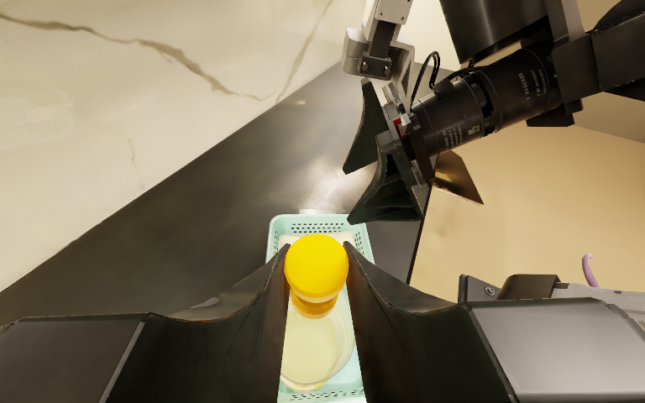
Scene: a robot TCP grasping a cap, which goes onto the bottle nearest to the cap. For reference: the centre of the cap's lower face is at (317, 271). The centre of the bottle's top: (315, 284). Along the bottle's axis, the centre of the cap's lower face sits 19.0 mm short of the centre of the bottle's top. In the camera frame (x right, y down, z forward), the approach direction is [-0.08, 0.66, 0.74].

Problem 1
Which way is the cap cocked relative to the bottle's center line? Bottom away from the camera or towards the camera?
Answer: away

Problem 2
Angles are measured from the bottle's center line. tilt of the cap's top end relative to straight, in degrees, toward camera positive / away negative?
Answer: +9°

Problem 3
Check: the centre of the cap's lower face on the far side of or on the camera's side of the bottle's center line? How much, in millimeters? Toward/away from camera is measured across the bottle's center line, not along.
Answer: camera's side, 0.2 mm

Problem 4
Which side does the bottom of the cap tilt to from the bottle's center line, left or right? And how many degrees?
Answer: right, 4°

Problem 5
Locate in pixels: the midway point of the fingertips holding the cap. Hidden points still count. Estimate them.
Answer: (316, 239)

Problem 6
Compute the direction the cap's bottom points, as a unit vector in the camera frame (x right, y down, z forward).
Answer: [0.01, 0.55, 0.84]

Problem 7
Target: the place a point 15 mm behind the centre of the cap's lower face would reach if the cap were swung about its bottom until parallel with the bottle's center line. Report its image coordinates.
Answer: (319, 258)

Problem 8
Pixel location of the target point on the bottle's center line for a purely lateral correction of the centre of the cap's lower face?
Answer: (317, 270)

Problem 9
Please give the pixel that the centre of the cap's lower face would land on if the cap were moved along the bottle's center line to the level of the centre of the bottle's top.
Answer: (315, 284)
